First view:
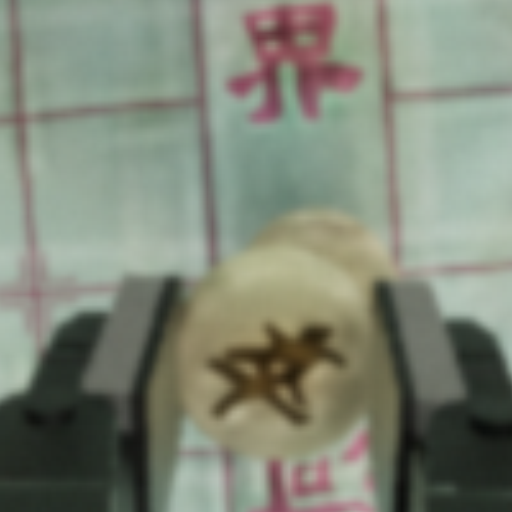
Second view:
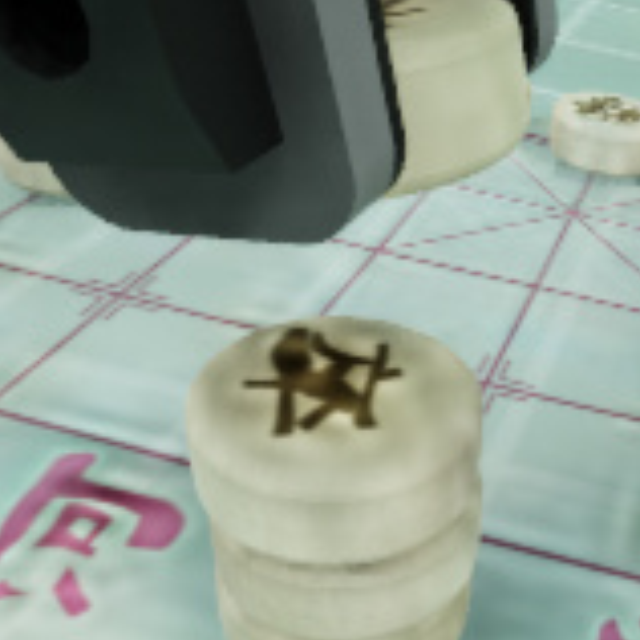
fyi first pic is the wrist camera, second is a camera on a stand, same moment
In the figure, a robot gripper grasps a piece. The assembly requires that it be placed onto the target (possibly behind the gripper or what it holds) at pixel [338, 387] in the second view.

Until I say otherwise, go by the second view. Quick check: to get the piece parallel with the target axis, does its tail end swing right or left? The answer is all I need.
Right
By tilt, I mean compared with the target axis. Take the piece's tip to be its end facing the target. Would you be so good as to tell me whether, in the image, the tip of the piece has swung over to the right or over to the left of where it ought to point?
It has swung 10° over to the right.
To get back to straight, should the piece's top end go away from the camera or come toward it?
Toward
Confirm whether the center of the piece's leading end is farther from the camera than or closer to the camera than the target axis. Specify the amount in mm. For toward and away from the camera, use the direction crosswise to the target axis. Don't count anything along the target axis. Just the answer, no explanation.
Farther, 4.9 mm
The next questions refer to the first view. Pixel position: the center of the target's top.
[319, 315]
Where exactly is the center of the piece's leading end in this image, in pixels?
[276, 338]
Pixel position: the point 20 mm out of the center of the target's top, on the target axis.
[322, 342]
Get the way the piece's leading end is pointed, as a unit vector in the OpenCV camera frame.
[-0.01, -0.28, 0.96]
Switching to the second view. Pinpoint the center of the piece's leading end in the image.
[370, 148]
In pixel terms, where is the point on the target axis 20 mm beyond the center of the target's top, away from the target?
[329, 170]
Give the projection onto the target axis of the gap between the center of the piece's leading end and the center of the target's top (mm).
19.7 mm
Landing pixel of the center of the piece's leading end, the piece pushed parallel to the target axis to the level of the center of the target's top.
[374, 354]
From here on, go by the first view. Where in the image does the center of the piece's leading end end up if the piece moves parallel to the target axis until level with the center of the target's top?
[278, 311]
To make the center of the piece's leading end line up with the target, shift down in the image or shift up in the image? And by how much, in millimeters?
Down, 0.5 mm
